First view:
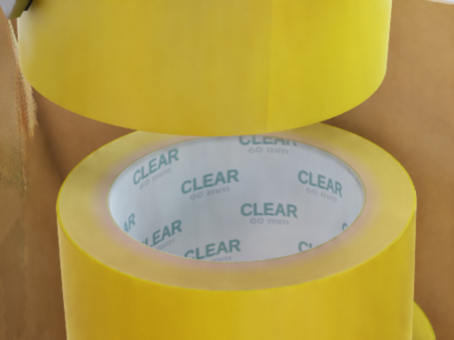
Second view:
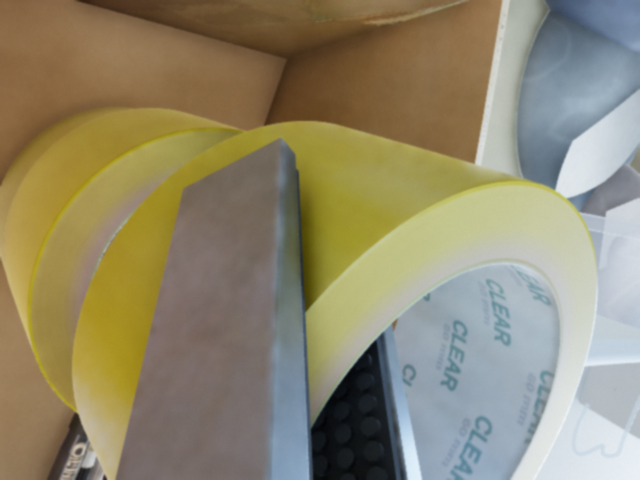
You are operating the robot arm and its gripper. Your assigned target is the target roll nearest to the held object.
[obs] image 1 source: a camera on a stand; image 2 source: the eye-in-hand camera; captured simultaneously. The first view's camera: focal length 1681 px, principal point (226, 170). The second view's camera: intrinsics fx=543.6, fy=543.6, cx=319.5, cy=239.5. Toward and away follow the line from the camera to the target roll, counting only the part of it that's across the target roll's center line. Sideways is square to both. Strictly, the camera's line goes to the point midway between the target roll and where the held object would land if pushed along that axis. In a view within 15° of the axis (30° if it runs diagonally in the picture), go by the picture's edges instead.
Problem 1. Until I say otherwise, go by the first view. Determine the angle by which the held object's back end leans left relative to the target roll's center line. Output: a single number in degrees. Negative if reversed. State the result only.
-3.0
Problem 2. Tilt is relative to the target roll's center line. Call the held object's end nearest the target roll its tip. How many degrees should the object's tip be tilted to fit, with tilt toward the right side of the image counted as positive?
3.0°
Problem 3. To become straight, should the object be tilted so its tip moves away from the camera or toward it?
It should be tilted so its tip moves away from the camera.
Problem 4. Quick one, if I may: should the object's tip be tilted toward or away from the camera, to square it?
Away
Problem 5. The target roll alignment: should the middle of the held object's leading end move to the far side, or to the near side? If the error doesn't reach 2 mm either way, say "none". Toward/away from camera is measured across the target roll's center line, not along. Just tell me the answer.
near side
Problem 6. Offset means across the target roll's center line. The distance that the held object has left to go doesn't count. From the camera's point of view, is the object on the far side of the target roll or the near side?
The far side
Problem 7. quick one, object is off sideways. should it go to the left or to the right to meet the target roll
to the right
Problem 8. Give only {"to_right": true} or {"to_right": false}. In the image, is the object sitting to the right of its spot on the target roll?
{"to_right": false}
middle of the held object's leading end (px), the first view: (202, 56)
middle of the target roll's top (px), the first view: (235, 194)
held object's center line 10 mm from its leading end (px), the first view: (203, 27)
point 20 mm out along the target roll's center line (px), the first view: (234, 141)
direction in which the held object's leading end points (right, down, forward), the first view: [-0.03, 0.89, 0.46]
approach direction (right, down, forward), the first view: [0.02, 0.88, 0.48]
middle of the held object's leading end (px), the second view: (284, 322)
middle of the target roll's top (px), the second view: (210, 292)
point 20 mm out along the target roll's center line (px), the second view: (235, 314)
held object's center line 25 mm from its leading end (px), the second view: (337, 365)
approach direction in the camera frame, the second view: [-0.57, -0.30, 0.77]
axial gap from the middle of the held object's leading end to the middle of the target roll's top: 48.9 mm
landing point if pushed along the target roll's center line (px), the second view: (214, 266)
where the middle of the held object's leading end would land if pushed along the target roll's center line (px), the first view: (207, 189)
